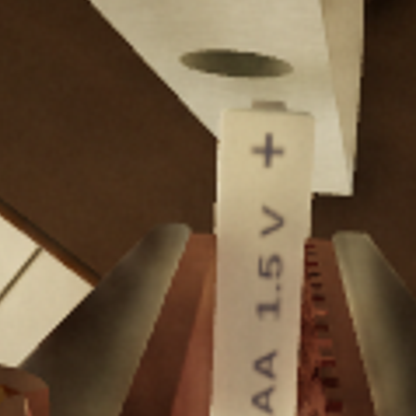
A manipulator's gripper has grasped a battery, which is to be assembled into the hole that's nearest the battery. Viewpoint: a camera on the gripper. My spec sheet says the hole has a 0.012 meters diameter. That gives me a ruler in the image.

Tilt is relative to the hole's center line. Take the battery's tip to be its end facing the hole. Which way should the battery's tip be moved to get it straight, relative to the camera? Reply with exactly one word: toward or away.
away

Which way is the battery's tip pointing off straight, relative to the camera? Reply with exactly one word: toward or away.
toward

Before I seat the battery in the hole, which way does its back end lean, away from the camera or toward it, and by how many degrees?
Away from the camera, by 8 degrees.

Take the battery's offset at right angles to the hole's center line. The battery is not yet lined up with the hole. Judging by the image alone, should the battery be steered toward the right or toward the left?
Toward the left

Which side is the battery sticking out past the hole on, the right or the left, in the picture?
right

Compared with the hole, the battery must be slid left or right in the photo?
Left
